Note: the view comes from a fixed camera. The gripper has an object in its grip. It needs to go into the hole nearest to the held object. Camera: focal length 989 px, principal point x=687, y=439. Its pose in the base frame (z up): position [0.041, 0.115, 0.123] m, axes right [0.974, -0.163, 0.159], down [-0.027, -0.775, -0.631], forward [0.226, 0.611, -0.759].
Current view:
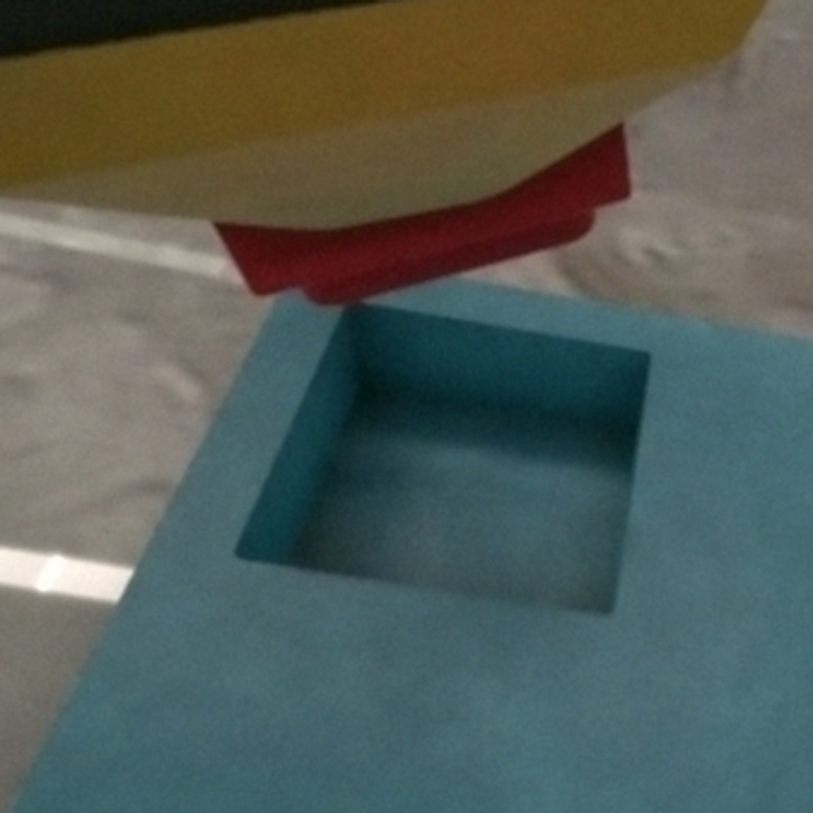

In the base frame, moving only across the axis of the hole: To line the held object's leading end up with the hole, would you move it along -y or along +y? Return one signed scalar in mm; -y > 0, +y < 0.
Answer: +13.6
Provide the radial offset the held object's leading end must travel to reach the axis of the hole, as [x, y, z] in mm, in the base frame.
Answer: [2.7, -13.6, 0.0]
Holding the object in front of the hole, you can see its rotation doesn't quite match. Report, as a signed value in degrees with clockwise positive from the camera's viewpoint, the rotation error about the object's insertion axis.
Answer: -24 degrees
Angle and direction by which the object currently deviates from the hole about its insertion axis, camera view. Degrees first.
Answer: 24° counterclockwise
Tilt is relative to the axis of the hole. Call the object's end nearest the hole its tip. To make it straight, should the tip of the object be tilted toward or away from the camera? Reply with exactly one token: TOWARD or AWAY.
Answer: TOWARD
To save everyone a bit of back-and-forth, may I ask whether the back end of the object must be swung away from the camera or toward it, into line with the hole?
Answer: Away
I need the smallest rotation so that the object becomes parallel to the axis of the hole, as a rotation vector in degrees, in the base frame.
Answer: [-2, 12, 0]
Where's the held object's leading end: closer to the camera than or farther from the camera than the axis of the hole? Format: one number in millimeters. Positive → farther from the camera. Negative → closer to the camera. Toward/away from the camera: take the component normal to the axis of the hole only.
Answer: +13.6
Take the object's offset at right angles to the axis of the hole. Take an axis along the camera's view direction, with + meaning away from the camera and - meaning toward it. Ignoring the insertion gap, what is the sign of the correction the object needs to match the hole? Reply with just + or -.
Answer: -
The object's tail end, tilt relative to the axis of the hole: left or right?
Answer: Left
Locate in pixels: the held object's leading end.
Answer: x=431, y=184
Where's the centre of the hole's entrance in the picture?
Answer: x=467, y=442
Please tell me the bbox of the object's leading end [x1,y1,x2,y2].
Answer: [276, 74, 605, 319]
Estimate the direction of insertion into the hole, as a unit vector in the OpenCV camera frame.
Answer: [-0.16, 0.63, 0.76]
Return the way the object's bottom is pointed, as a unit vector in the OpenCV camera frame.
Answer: [0.04, 0.58, 0.81]
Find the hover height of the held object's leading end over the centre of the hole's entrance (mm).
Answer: 22.3 mm
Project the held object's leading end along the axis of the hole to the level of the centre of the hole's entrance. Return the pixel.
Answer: x=439, y=348
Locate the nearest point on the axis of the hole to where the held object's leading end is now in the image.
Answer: x=464, y=281
